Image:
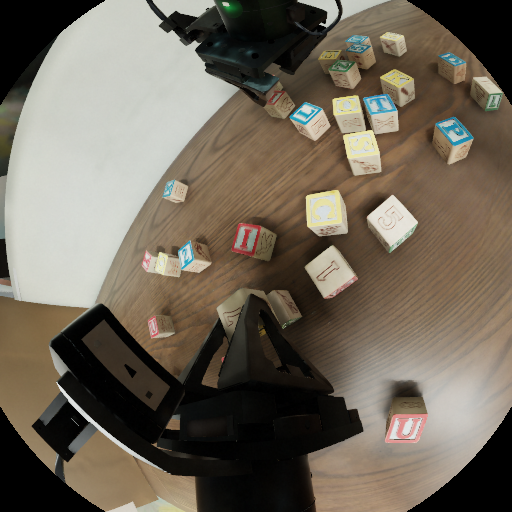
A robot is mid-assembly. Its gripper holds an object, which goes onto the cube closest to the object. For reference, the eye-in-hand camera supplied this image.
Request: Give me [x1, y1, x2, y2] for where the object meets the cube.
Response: [210, 260, 310, 360]
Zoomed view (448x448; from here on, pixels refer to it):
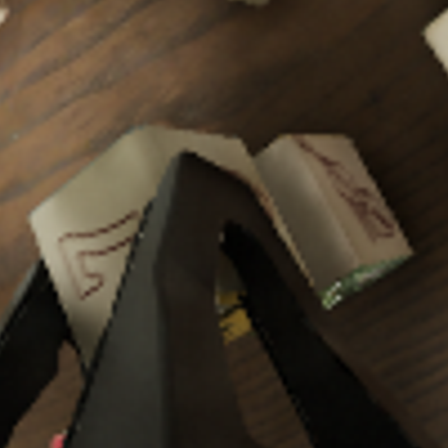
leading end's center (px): [221, 252]
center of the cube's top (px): [262, 238]
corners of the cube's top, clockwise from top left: [177, 207], [282, 133], [357, 271], [241, 339]
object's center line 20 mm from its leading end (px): [150, 253]
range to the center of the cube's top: 17.8 cm
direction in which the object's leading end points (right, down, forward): [0.60, 0.22, 0.77]
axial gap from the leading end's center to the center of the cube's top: 11.6 mm
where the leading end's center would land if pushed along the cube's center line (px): [254, 247]
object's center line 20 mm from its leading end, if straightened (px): [155, 261]

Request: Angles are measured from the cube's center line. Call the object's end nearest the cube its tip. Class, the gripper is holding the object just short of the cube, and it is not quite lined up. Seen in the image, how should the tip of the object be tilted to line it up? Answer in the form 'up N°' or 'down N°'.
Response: up 4°

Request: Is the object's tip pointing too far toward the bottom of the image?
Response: Yes

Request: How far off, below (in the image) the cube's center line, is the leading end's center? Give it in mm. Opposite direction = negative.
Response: 1.6

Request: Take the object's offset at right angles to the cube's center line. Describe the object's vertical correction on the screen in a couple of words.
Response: Move it up

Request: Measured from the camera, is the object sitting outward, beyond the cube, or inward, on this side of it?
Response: Outward

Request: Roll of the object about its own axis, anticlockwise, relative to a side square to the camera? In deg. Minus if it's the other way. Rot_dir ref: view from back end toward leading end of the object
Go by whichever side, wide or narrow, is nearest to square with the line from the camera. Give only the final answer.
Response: 29

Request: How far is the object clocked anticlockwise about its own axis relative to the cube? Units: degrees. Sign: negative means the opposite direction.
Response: 2
